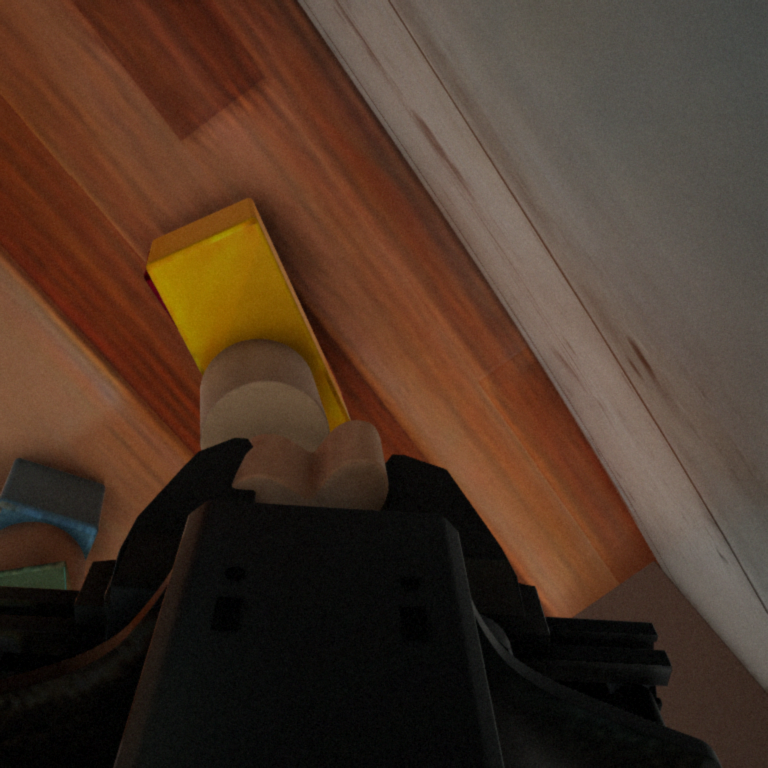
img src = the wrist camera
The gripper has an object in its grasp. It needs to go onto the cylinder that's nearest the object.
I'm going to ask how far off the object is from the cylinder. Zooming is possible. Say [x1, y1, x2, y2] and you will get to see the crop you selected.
[200, 290, 510, 600]
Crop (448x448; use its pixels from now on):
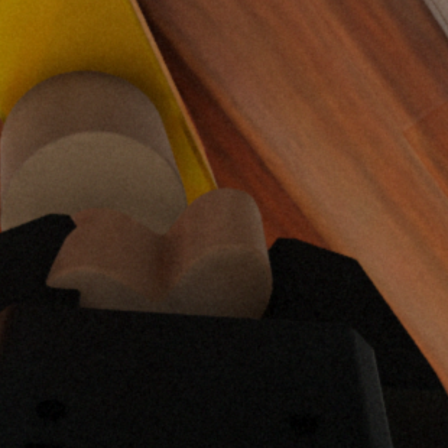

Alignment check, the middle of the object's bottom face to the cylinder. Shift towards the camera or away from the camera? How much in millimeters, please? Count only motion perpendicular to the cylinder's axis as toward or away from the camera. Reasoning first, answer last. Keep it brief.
Leading end at (174, 292), cylinder at (95, 218)
Gap along the axis ≈ 30.6 mm
Pushed straight on, it lands at (149, 198)
Its miss has a component of 8.0 px towards the camera
Scale that way ≈ 5.97 px/mm
Offset = 8.0 / 5.97 = 1.3 mm
=> Away, 1.3 mm

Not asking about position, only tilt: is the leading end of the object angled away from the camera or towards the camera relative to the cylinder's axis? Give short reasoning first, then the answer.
Leading end at (174, 292)
10 mm back along its center line: (172, 319)
If it were straight, that would be at (184, 330)
The difference has a component of 12.6 px towards the camera
At about 7.03 px/mm, that's 12.6 / 7.03 = 1.8 mm
Its rear end leans asin(1.8 / 10) = 10° that way, so its leading end points away from the camera
=> Away

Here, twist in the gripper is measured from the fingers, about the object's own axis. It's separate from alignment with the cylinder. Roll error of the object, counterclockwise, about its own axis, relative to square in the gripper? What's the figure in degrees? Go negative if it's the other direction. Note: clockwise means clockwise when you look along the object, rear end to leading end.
14

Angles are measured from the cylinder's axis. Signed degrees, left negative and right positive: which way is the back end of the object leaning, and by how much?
-6°
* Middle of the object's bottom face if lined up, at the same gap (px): (111, 315)
